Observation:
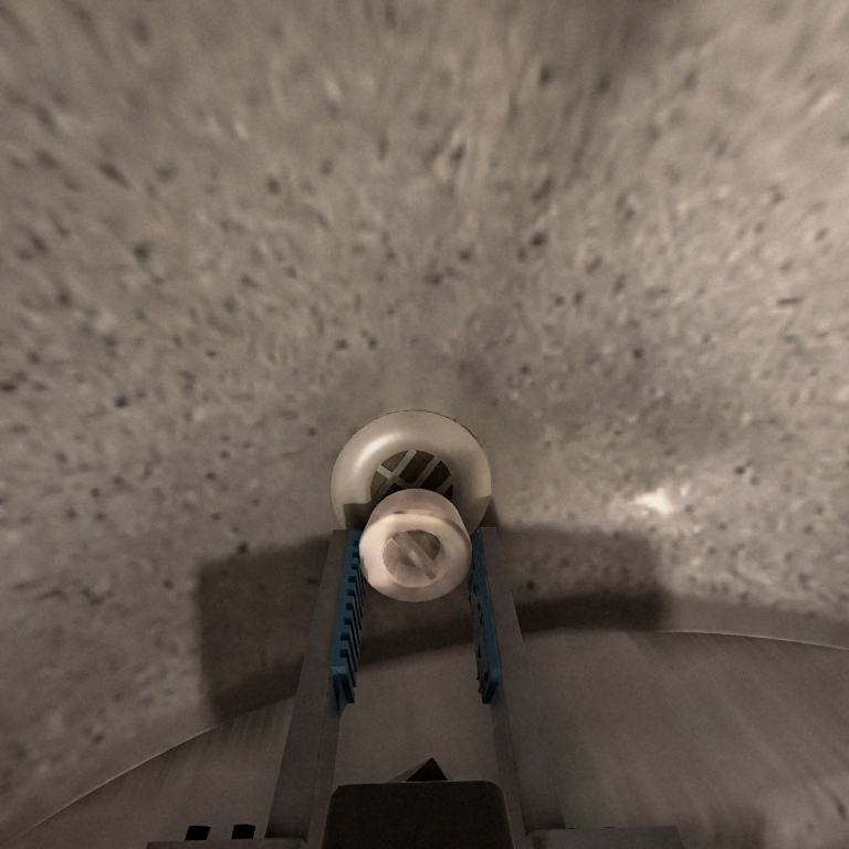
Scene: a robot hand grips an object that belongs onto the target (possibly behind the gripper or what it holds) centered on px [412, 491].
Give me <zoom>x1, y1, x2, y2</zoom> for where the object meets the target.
<zoom>260, 340, 570, 650</zoom>
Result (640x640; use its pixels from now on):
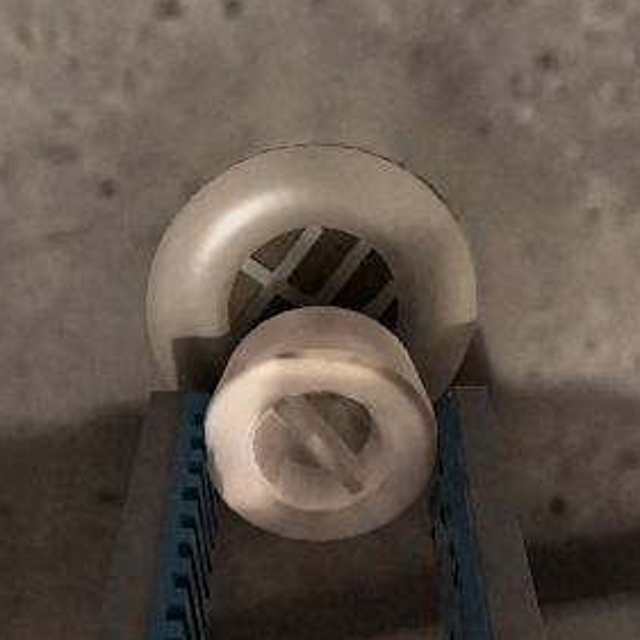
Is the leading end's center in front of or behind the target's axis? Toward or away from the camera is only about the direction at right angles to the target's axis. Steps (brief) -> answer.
Leading end at (320, 387), target at (315, 312)
Gap along the axis ≈ 7.1 mm
Pushed straight on, it lands at (317, 368)
Its miss has a component of 56.1 px away from the viewer
Scale that way ≈ 5.38 px/mm
Offset = 56.1 / 5.38 = 10.4 mm
So: behind
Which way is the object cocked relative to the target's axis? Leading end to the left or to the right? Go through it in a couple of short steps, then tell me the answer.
Leading end at (320, 387)
10 mm back along its center line: (320, 425)
If it were straight, that would be at (325, 416)
The difference has a component of 6.5 px to the left
At about 6.41 px/mm, that's 6.5 / 6.41 = 1.0 mm
Its tail end leans asin(1.0 / 10) = 6° that way, so its leading end points to the right
So: right
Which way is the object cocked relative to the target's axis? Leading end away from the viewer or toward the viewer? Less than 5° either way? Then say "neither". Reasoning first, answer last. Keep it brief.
If it were straight, the object would be seen about 26° from end-on
It's seen about 35° from end-on
Its tail end leans 35 - 26 = 9° away from the viewer, so its leading end points toward the viewer
So: toward
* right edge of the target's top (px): (467, 284)
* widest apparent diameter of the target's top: 313 px
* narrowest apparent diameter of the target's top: 293 px
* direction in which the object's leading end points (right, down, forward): [-0.02, -0.36, 0.93]
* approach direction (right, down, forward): [-0.09, -0.20, 0.97]
